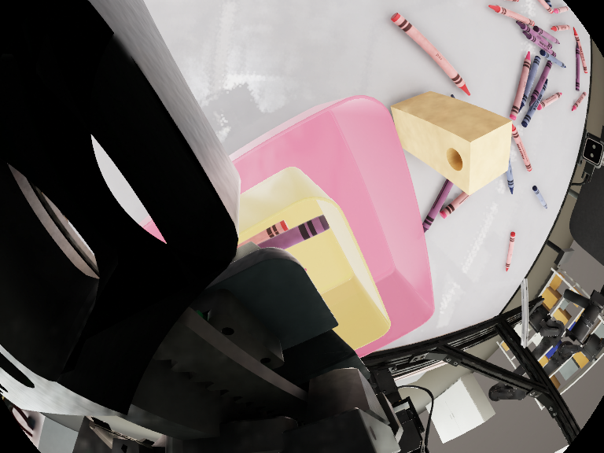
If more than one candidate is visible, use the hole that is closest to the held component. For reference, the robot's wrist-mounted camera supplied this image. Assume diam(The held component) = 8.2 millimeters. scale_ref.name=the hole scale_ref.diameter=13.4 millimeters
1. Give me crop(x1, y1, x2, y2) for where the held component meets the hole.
crop(250, 70, 550, 370)
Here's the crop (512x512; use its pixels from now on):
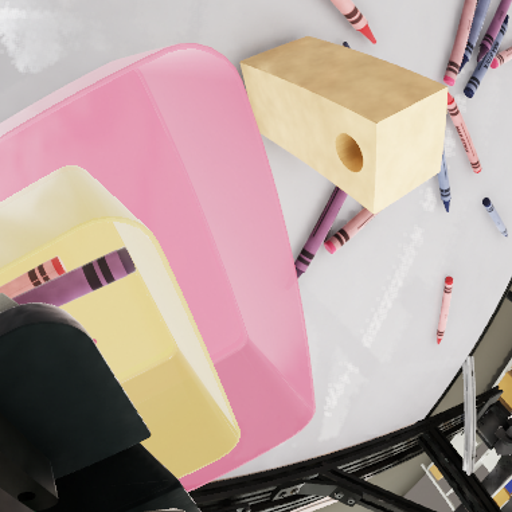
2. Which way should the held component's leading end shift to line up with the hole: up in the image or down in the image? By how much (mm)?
down, 2.1 mm
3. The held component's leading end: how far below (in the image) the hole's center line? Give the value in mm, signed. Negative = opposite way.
-2.1
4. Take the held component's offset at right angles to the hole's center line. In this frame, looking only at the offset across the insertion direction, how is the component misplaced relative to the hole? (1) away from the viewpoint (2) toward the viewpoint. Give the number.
1
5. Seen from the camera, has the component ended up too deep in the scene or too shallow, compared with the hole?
Too deep
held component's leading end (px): (131, 258)
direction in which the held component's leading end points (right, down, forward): [0.90, -0.42, -0.11]
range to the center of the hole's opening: 14.0 cm
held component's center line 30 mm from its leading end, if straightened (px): (40, 304)
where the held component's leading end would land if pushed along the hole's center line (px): (340, 150)
